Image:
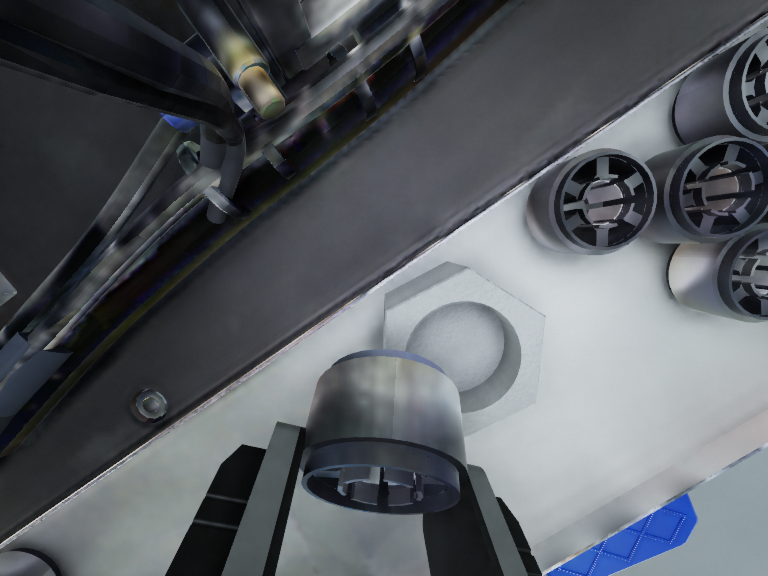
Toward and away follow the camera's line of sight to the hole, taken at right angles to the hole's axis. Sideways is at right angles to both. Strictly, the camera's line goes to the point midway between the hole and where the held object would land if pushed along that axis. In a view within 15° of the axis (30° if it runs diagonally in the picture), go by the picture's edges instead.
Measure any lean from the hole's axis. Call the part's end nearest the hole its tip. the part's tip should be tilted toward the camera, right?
no

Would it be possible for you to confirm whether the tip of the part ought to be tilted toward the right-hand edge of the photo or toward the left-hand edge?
It ought to be tilted toward the left-hand edge.

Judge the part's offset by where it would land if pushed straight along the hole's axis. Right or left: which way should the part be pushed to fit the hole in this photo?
It should be pushed to the right.
